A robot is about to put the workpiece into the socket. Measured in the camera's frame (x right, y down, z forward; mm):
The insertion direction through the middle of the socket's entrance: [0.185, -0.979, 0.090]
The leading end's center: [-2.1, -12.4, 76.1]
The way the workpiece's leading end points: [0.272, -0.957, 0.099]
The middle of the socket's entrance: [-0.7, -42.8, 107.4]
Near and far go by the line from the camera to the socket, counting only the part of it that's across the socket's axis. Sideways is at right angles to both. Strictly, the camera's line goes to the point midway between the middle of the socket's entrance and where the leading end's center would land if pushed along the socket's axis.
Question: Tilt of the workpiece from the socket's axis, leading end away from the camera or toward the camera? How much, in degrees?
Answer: 0°
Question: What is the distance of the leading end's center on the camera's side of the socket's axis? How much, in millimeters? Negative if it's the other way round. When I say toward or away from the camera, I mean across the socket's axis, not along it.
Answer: 28.7
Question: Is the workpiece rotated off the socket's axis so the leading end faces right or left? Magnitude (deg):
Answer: right, 5°
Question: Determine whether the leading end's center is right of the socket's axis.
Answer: yes
